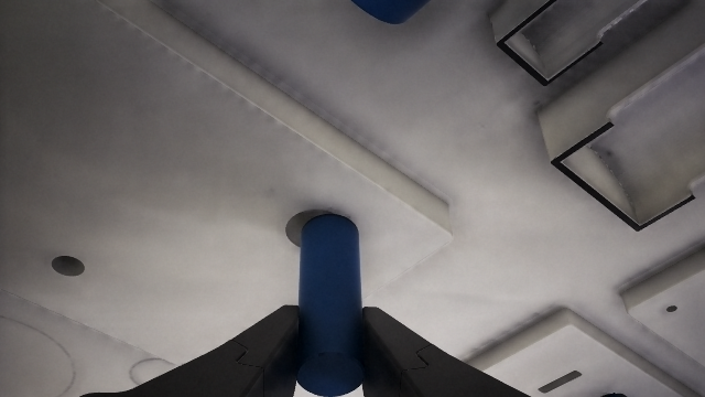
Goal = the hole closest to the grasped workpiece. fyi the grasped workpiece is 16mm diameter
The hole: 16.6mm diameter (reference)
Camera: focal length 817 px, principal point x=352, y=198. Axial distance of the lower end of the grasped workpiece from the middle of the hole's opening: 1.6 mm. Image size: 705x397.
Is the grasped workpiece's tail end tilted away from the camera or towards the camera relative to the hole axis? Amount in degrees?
7° towards
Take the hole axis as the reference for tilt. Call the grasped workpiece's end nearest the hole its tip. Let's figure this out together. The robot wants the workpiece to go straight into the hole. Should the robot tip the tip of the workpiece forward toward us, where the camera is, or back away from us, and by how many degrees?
Forward toward us, 7 degrees.
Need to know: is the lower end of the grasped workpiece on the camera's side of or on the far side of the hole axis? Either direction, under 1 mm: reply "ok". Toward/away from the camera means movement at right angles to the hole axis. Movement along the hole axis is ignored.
ok
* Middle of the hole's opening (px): x=316, y=231
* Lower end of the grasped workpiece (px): x=329, y=234
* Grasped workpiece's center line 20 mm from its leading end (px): x=330, y=286
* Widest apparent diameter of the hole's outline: 61 px
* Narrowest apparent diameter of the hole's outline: 40 px
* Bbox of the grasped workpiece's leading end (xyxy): [300, 212, 358, 255]
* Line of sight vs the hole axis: 48°
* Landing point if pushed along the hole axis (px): x=329, y=230
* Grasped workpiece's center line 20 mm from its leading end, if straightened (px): x=330, y=292
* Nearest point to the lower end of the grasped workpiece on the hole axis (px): x=316, y=235
